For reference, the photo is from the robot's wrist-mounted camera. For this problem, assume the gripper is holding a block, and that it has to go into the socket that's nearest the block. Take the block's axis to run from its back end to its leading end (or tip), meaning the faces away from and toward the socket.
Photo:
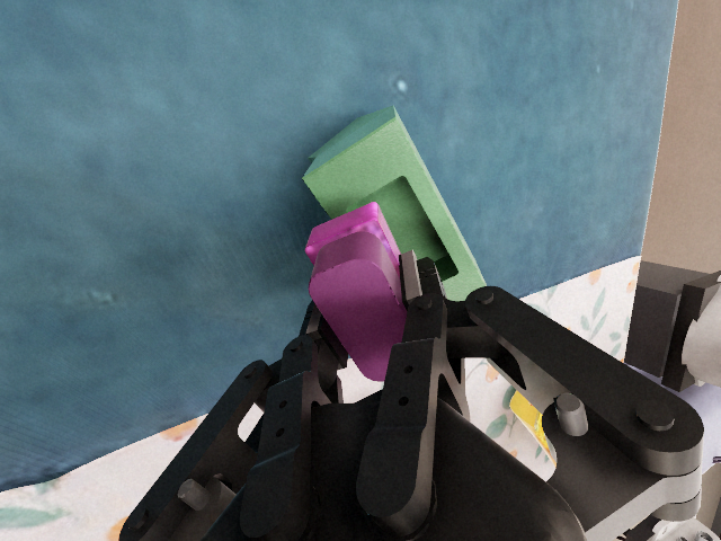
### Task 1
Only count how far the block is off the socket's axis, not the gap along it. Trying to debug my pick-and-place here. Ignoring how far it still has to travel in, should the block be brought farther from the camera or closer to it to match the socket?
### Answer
Closer
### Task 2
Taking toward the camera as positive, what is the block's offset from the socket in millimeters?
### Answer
-1 mm
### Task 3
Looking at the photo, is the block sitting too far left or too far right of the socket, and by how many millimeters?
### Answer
Too far left, 17 mm
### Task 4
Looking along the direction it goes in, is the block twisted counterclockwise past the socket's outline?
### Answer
No.
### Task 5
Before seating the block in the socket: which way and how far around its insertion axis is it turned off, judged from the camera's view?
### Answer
clockwise 7°
